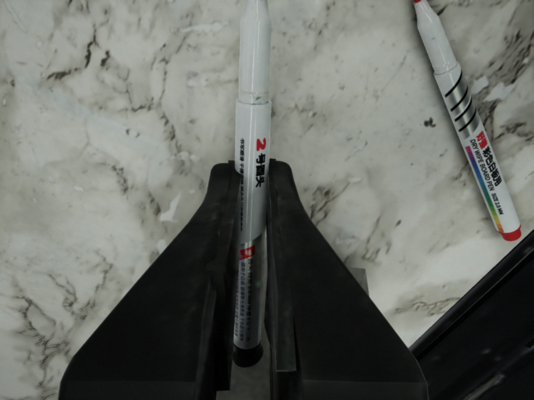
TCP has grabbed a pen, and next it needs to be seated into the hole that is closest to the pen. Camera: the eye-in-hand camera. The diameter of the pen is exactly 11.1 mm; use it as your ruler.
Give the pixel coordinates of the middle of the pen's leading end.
[246, 351]
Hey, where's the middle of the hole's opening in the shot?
[248, 353]
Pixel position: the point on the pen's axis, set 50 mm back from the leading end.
[249, 248]
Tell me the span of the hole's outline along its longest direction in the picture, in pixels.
32 px
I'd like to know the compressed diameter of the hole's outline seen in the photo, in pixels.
25 px
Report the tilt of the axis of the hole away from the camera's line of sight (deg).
42.0 deg
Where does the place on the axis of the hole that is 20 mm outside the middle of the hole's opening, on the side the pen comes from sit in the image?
[235, 319]
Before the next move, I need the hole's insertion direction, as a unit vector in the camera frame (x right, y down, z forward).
[0.23, 0.85, 0.47]
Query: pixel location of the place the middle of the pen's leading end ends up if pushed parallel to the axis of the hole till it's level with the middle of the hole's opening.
[248, 357]
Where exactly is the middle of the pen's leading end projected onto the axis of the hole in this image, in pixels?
[245, 348]
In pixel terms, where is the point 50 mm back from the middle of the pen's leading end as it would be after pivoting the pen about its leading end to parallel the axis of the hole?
[209, 254]
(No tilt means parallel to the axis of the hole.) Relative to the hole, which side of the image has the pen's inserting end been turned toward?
Left
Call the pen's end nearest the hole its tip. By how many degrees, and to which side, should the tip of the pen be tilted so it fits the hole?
15.5° to the right
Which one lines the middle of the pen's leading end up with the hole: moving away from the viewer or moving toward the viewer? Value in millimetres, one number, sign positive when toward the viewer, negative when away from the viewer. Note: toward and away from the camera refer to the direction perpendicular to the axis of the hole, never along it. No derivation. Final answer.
-1.9
